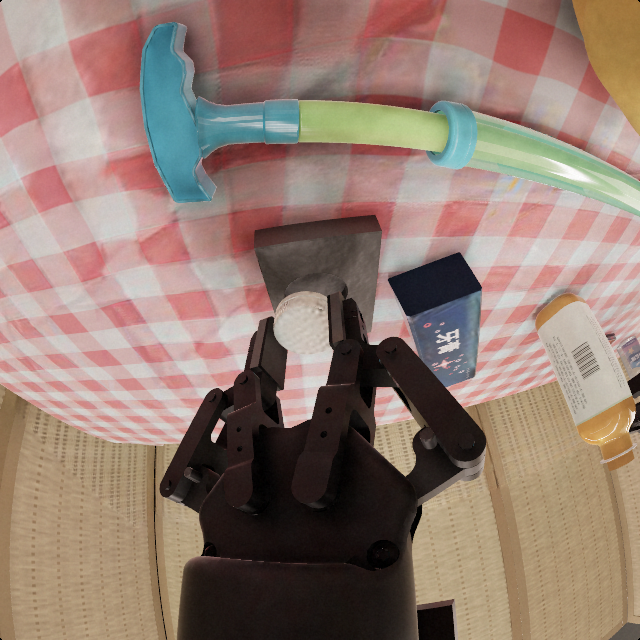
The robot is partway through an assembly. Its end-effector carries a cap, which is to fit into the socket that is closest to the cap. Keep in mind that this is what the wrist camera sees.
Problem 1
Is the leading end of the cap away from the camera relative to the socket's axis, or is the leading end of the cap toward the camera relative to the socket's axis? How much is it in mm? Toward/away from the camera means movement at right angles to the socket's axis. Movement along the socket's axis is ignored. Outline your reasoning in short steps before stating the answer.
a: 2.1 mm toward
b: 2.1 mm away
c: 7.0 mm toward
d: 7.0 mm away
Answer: Leading end at (307, 316), socket at (316, 295)
Gap along the axis ≈ 20.1 mm
Pushed straight in, it lands at (304, 289)
Its miss has a component of 7.3 px toward the camera
Scale that way ≈ 1.05 px/mm
Offset = 7.3 / 1.05 = 7.0 mm
So: c
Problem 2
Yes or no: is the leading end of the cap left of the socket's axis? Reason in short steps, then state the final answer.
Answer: Leading end at (307, 316), socket at (316, 295)
Gap along the axis ≈ 20.1 mm
Pushed straight in, it lands at (304, 289)
Its miss has a component of 11.1 px left
Scale that way ≈ 1.65 px/mm
Offset = 11.1 / 1.65 = 6.7 mm
So: yes
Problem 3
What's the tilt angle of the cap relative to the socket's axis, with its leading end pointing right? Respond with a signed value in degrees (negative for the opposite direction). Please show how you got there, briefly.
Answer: Leading end at (307, 316)
10 mm back along its center line: (306, 329)
If it were straight, that would be at (309, 331)
The difference has a component of 2.1 px left
At about 1.86 px/mm, that's 2.1 / 1.86 = 1.1 mm
Its tail end leans asin(1.1 / 10) = 6° that way, so its leading end points right
So: 6
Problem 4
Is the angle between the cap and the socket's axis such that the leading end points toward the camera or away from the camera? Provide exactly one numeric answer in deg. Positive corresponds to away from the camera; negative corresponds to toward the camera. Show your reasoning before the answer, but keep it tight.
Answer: Leading end at (307, 316)
10 mm back along its center line: (306, 329)
If it were straight, that would be at (309, 331)
The difference has a component of 2.6 px toward the camera
At about 1.01 px/mm, that's 2.6 / 1.01 = 2.6 mm
Its tail end leans asin(2.6 / 10) = 15° that way, so its leading end points away from the camera
So: 15
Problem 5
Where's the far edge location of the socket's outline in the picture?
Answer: (318, 314)
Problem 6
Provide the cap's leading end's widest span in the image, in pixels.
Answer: 63 px
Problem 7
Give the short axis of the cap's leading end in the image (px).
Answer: 48 px
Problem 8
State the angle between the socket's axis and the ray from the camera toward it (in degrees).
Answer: 51°
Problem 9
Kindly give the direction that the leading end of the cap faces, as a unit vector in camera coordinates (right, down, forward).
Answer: [0.01, -0.66, 0.76]
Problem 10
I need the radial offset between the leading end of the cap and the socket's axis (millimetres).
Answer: 9.7 mm
